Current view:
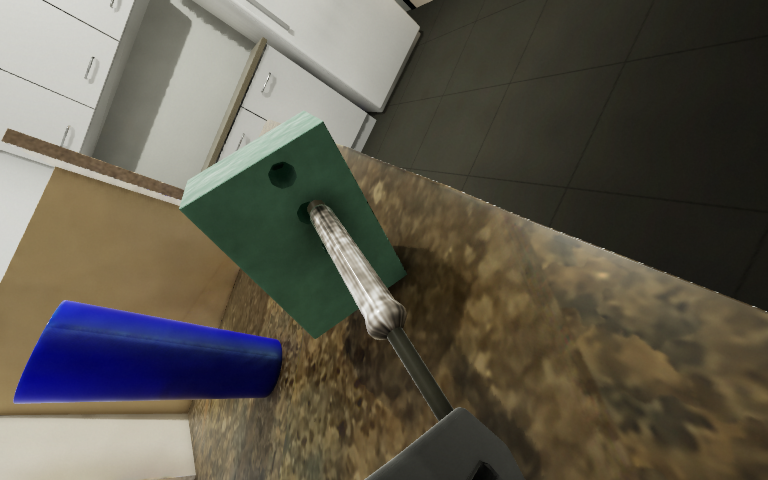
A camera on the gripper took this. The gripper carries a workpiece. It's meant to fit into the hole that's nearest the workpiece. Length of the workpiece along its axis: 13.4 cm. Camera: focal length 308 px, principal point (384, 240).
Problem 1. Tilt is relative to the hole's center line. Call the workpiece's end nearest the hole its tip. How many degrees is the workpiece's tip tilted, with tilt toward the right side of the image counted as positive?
-4°

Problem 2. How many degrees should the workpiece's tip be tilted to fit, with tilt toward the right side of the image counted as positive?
4°

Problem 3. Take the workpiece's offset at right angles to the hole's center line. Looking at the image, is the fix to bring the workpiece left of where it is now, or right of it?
The fix is to bring it left.

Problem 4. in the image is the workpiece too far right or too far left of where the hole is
too far right

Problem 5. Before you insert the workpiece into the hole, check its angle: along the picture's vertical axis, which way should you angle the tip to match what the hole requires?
Down

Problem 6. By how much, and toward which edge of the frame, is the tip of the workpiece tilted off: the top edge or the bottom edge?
12° toward the top edge

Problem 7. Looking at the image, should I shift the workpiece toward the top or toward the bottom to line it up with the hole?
Shift it toward the bottom of the image.

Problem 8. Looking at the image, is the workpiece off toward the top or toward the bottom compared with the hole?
It's off toward the top of the image.

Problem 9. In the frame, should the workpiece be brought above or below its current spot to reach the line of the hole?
Below
